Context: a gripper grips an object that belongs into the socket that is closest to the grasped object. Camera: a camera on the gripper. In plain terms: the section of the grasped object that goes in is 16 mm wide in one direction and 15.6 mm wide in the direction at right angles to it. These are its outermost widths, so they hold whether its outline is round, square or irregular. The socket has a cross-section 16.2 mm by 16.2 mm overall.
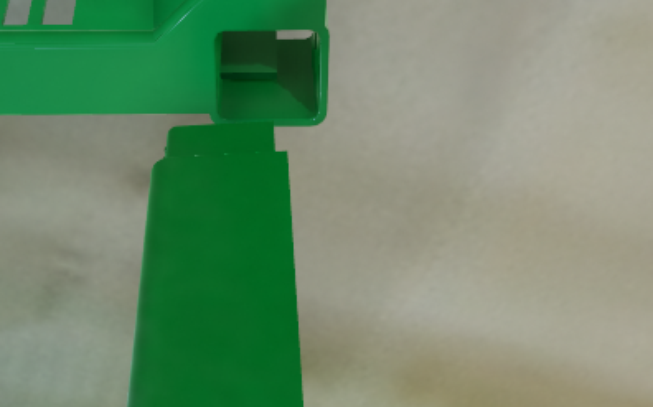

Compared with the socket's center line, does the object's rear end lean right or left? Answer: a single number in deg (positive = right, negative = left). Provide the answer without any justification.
+1
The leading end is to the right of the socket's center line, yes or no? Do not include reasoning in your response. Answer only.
No
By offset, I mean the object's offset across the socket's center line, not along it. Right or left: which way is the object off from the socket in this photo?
It's off to the left.
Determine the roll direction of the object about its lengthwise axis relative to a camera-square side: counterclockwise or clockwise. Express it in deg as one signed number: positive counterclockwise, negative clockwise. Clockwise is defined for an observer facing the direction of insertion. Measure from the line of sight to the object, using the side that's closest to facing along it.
+5
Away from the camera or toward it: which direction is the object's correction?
Toward the camera.
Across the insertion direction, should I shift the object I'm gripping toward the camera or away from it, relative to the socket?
I should shift it toward the camera.
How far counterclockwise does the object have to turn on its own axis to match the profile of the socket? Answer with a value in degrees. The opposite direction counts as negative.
-3
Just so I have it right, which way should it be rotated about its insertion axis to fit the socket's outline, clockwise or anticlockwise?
Clockwise
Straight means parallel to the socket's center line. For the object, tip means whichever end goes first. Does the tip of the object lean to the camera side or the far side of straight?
It leans to the far side, by 3°.
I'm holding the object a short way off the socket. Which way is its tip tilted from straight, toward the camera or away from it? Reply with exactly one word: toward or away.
away
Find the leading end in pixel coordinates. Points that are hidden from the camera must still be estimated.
(223, 168)
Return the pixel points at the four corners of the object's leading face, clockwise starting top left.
(166, 125), (273, 119), (278, 208), (176, 213)
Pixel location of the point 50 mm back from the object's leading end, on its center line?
(219, 404)
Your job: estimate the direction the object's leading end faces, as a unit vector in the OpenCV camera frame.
[-0.01, -0.61, 0.80]
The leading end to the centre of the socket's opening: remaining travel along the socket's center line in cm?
1.7 cm
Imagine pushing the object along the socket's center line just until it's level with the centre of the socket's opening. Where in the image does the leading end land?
(226, 106)
